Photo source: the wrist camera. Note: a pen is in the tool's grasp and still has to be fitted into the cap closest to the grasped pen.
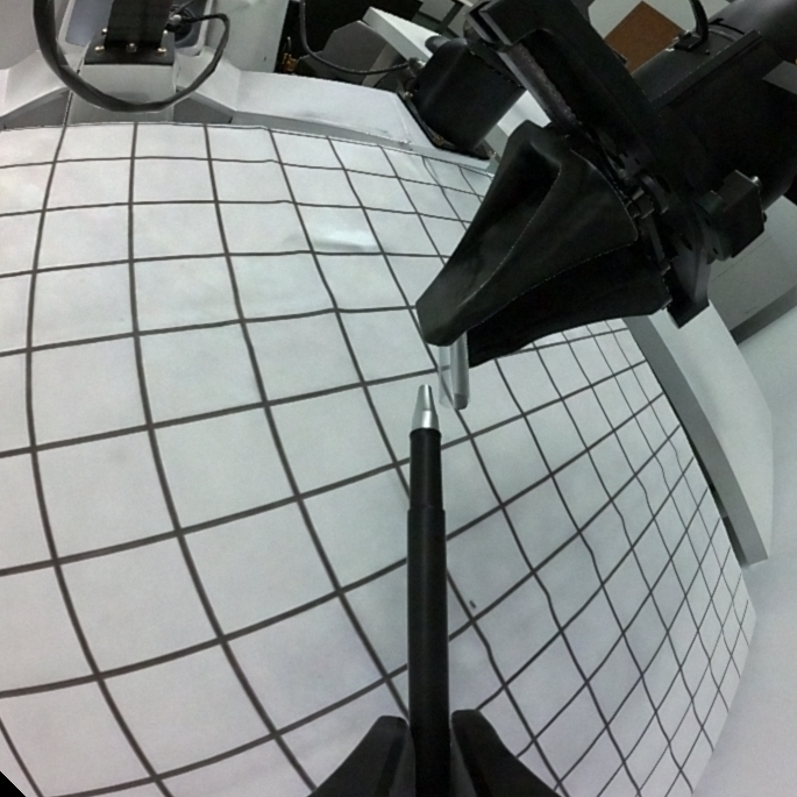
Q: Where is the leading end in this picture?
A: [424, 387]
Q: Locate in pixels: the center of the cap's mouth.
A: [454, 401]
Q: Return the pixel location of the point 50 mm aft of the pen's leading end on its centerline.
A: [426, 565]
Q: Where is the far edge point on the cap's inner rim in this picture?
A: [454, 408]
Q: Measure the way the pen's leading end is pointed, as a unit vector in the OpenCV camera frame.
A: [-0.02, -0.78, 0.62]
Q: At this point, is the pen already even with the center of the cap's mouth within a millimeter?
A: Yes
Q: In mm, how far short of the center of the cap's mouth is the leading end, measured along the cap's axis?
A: 0.4 mm
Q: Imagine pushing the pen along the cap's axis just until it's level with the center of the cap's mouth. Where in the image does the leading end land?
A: [424, 385]
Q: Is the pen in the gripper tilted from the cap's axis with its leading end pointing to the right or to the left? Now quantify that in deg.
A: Left, 0.4°
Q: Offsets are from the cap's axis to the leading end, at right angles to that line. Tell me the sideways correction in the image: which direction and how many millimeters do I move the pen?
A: Right, 8.7 mm
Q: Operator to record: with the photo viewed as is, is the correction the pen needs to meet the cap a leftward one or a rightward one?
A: Rightward
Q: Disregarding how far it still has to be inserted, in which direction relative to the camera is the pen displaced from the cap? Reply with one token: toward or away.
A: toward
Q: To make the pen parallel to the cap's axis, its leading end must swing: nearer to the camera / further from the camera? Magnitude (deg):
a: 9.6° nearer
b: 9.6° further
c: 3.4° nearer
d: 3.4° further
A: c
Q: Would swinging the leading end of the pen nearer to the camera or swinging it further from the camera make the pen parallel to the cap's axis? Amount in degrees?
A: Nearer, 3.4°
